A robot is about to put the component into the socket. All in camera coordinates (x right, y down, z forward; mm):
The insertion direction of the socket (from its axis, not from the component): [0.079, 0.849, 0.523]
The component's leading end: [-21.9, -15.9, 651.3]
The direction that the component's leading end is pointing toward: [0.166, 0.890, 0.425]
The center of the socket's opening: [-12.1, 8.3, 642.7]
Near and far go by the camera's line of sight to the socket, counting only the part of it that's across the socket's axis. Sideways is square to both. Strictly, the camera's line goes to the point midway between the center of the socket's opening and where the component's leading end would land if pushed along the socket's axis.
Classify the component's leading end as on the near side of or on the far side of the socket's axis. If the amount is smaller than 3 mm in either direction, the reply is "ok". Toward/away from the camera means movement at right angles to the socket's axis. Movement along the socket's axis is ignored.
far side

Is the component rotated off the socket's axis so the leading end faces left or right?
right

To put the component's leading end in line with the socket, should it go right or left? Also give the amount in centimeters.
0.7 cm right

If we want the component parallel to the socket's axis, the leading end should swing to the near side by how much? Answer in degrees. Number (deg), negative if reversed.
-6.4
